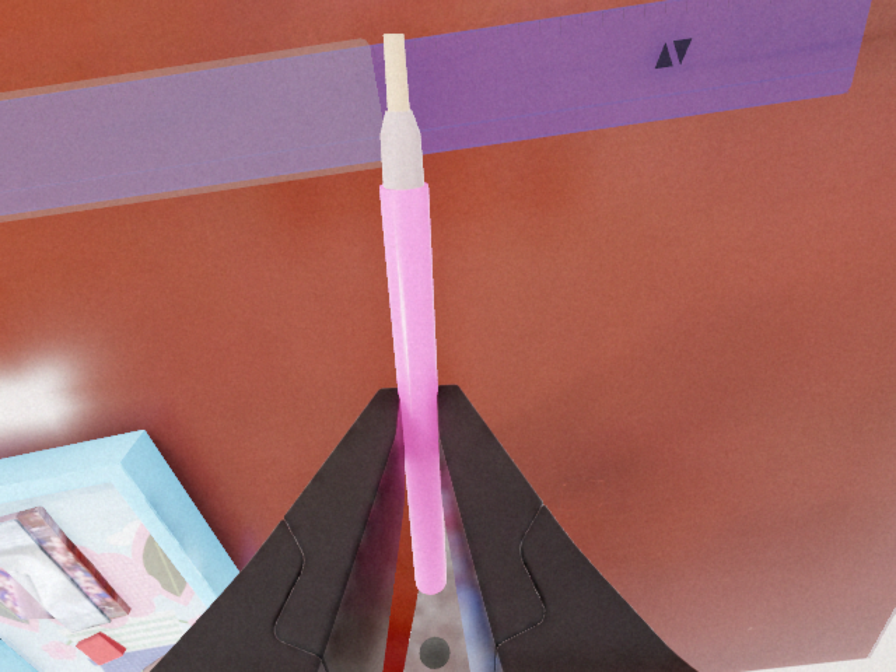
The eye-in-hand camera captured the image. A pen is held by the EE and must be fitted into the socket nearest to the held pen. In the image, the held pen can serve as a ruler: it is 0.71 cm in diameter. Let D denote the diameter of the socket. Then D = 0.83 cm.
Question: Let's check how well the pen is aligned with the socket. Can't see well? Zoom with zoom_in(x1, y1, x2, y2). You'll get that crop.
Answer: zoom_in(280, 432, 520, 672)
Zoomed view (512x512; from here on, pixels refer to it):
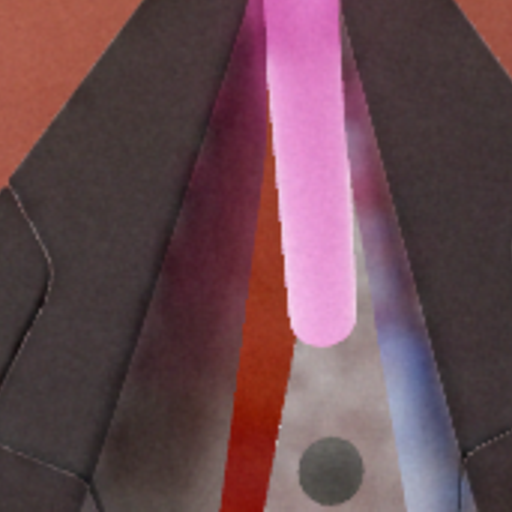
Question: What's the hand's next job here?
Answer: Move the pen 2.6 mm away from the camera. Then push it straight in.
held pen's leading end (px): (323, 315)
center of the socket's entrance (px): (331, 470)
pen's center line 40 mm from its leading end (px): (303, 27)
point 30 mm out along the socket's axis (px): (324, 319)
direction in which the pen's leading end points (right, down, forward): [0.03, 0.88, 0.47]
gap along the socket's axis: 34.4 mm
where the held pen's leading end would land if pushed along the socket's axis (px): (331, 492)
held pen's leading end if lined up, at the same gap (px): (322, 293)
